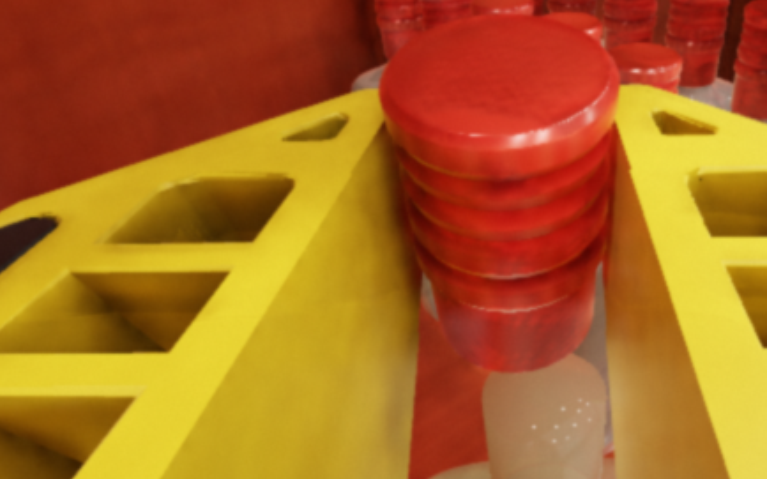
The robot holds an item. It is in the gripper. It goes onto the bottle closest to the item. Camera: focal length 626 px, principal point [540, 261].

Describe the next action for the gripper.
Tilt the item's top 10° away from the camera, pivoting on its bottom. Move the item 3.4 mm right and 2.5 mm toward the camera. Then push it straight on.
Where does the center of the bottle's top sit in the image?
[544, 394]
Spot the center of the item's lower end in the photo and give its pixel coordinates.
[516, 309]
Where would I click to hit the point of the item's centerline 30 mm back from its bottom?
[503, 125]
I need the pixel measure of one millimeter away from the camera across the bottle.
5.3
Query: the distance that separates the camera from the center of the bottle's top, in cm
9.4 cm
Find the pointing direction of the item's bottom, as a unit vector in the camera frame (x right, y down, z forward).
[0.02, 0.67, 0.74]
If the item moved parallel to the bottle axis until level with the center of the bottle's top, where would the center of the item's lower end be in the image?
[520, 382]
